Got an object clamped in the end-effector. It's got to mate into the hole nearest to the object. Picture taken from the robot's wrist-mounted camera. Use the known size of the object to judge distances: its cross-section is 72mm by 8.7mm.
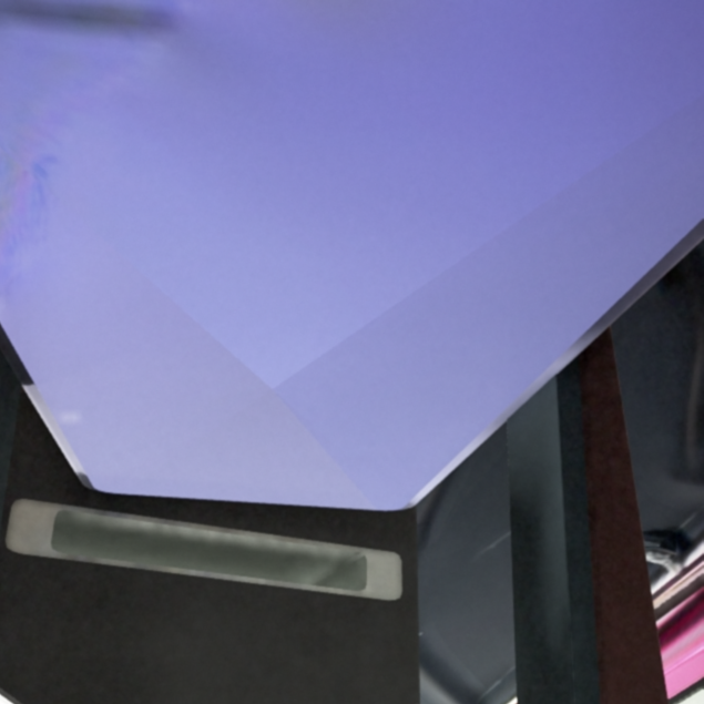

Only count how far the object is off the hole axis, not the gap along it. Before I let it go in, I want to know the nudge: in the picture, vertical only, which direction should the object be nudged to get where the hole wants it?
Down

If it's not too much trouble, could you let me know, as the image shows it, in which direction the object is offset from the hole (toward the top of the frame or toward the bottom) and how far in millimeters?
Toward the top of the frame, 14 mm

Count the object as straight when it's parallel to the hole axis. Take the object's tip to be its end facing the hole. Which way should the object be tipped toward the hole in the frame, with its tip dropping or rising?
dropping

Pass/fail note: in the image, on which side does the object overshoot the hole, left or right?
Right

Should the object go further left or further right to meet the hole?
left

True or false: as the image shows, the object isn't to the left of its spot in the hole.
True

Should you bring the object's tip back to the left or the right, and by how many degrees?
The left, 15°

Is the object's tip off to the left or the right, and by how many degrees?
The right, 15°
